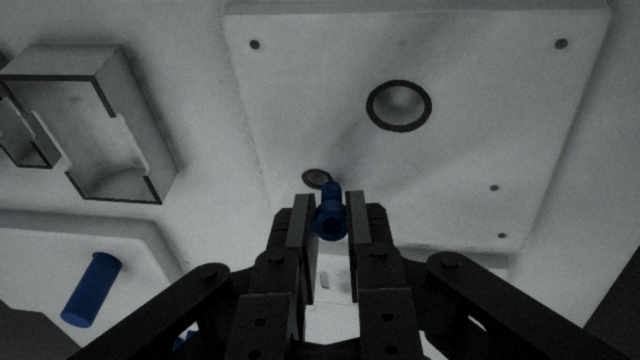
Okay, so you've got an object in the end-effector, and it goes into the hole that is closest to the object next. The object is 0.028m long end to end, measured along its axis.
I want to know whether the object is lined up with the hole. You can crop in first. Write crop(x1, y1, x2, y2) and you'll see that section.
crop(250, 140, 380, 270)
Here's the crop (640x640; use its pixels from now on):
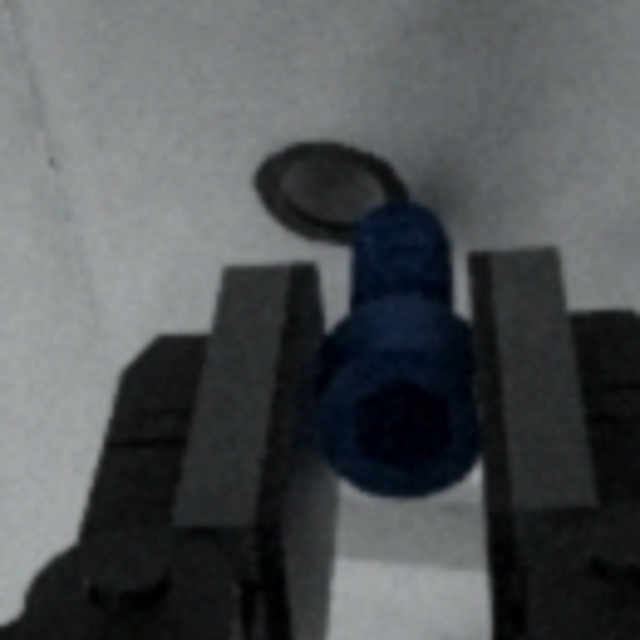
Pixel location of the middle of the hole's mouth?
(332, 194)
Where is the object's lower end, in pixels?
(401, 246)
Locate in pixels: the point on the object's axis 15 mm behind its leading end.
(400, 334)
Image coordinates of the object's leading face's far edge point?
(392, 290)
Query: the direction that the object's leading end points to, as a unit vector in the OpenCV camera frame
[0.03, -0.43, 0.90]
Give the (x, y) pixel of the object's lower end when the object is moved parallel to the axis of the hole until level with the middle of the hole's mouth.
(407, 214)
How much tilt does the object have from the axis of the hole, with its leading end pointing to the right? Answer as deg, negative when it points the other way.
-4
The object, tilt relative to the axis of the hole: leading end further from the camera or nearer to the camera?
further
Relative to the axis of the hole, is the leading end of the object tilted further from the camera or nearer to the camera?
further
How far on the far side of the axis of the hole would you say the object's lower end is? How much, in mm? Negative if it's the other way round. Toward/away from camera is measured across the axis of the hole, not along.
0
